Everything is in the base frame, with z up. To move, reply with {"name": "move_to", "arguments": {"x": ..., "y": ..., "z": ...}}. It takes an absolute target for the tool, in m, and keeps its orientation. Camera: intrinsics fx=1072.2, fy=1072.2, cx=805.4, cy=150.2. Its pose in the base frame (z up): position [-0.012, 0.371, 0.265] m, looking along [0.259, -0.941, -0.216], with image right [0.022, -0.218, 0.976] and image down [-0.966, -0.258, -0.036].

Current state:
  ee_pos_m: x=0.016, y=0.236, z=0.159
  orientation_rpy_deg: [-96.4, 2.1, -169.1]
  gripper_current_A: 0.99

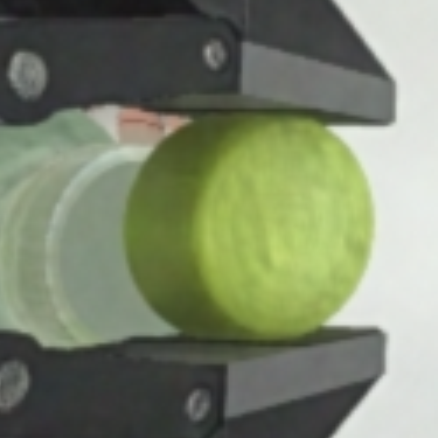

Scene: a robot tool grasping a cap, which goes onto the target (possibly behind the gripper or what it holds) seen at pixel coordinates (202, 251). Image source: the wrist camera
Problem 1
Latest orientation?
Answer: [-96.4, 2.1, -169.1]
